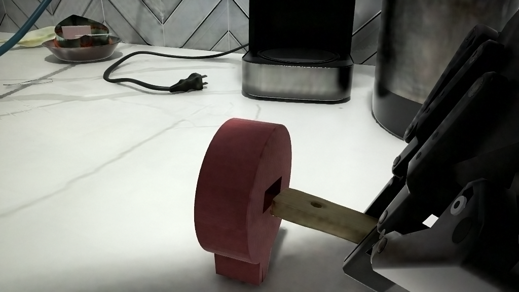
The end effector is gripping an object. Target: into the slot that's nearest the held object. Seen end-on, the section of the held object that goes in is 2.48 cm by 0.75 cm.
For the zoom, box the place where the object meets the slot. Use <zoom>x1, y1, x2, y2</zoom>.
<zoom>240, 140, 370, 270</zoom>
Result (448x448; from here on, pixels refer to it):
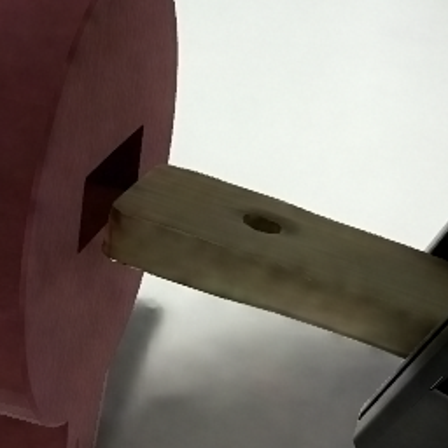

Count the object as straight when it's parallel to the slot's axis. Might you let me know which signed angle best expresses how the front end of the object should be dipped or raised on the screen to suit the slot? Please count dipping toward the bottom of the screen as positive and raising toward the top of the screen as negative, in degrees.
+6°

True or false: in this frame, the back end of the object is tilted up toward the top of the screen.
False

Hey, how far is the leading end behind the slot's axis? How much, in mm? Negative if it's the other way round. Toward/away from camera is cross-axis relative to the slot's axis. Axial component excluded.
2.3

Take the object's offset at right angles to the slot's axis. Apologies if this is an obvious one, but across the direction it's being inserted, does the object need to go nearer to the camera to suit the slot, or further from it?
nearer

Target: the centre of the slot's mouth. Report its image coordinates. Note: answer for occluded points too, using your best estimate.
(112, 184)

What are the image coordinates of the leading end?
(128, 204)

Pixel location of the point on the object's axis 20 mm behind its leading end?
(261, 248)

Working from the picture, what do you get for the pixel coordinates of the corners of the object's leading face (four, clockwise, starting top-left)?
(106, 205), (157, 159), (147, 204), (96, 255)

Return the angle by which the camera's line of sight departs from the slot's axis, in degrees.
75 degrees

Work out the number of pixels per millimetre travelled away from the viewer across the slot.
1.8

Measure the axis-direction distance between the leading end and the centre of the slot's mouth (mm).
2.3 mm

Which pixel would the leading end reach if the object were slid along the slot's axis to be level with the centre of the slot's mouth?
(113, 201)

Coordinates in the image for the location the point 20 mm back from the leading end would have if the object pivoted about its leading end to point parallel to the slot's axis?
(264, 232)

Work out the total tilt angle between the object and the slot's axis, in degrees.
6 degrees
